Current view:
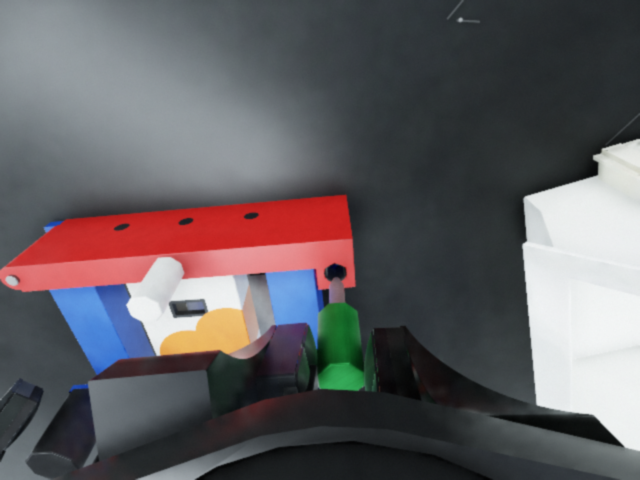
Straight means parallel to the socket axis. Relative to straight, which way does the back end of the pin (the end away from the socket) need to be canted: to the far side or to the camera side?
Far side
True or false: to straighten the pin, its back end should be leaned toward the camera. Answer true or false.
false
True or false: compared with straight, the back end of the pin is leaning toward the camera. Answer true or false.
true
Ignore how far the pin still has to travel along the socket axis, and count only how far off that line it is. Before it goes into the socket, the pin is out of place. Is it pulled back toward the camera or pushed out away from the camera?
Pushed out
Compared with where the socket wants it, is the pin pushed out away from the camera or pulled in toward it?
Pushed out
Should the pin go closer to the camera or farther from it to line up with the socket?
Closer
